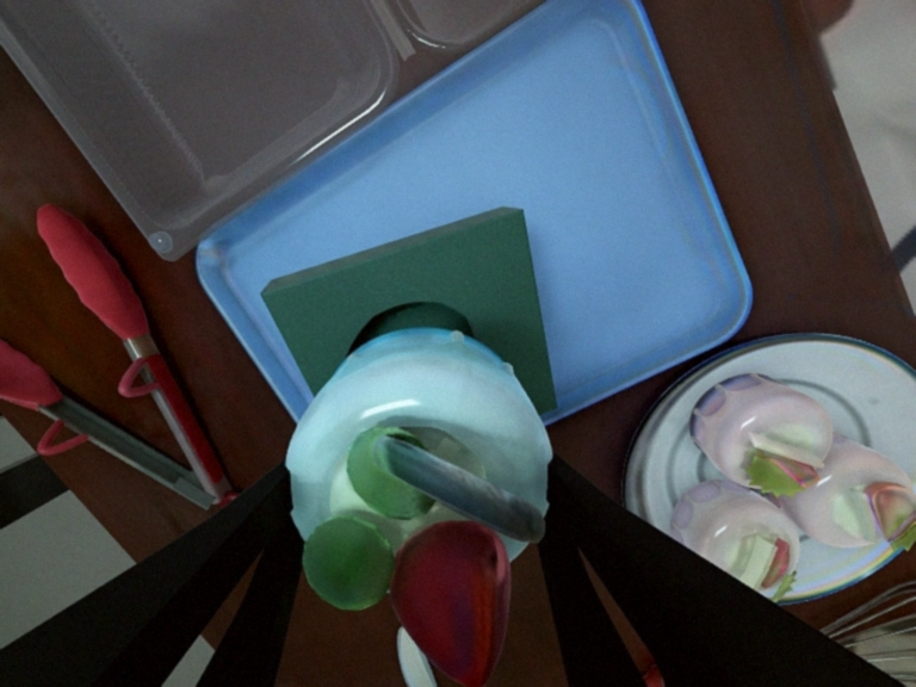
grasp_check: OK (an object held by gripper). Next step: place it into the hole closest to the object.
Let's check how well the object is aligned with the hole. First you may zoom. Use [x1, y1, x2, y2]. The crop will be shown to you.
[160, 117, 730, 687]
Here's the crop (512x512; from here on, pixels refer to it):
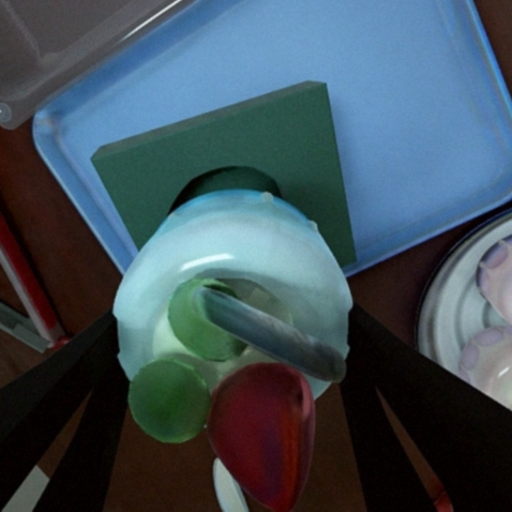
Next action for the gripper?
Tilt the object's back end 10° to the right and 8° further from the camera, pivoting on its leading end. Move the object 5 mm to the right and 12 mm further from the camera. Then slide it straight in.
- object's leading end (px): (238, 276)
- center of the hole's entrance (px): (232, 227)
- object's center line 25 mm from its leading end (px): (236, 320)
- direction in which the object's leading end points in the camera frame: [-0.06, -0.31, 0.95]
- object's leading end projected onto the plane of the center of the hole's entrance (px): (216, 211)
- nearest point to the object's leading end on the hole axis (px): (260, 296)
